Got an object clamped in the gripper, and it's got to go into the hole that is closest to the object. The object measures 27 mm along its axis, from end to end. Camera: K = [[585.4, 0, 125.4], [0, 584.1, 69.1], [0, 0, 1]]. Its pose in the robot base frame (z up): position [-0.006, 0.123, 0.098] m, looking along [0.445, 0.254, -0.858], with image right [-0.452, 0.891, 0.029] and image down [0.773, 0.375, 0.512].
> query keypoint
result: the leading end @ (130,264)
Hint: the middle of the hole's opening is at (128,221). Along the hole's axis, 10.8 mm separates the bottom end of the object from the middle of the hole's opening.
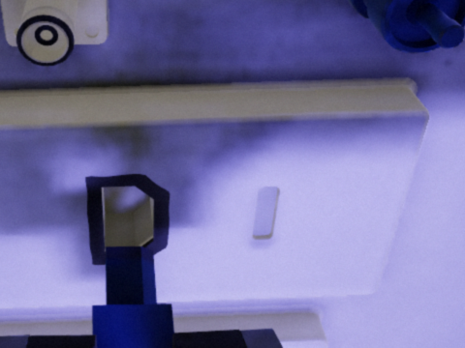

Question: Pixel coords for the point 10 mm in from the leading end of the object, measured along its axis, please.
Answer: (132,322)
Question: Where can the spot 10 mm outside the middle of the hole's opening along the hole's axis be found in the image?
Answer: (130,262)
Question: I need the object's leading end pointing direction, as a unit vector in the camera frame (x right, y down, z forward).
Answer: [-0.03, -0.77, 0.64]
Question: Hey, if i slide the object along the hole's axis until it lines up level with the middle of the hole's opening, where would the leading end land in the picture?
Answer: (128,220)
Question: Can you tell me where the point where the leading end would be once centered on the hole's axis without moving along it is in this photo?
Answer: (130,265)
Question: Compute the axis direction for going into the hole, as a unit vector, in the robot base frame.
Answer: [0.00, 0.00, -1.00]
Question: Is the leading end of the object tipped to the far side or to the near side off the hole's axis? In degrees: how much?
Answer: 19° to the near side
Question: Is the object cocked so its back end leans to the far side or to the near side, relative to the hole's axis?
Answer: Far side
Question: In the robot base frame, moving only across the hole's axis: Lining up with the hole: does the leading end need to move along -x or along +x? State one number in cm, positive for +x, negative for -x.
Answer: 0.0
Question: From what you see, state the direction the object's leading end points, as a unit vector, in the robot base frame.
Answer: [-0.29, -0.15, -0.94]
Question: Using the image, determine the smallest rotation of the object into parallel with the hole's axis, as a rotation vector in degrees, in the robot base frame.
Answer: [9, -17, 0]
